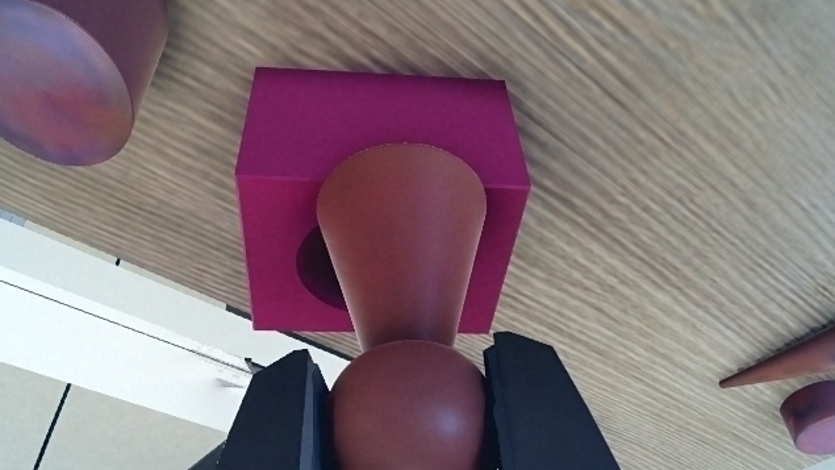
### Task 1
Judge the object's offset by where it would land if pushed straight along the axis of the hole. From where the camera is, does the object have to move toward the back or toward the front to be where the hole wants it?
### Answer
back
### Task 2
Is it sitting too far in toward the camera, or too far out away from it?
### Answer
Too far in toward the camera
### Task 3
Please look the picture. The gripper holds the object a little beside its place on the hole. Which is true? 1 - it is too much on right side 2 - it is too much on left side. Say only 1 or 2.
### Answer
1
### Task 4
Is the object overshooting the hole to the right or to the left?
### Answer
right
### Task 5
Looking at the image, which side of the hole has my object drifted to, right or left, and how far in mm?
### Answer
Right, 7 mm
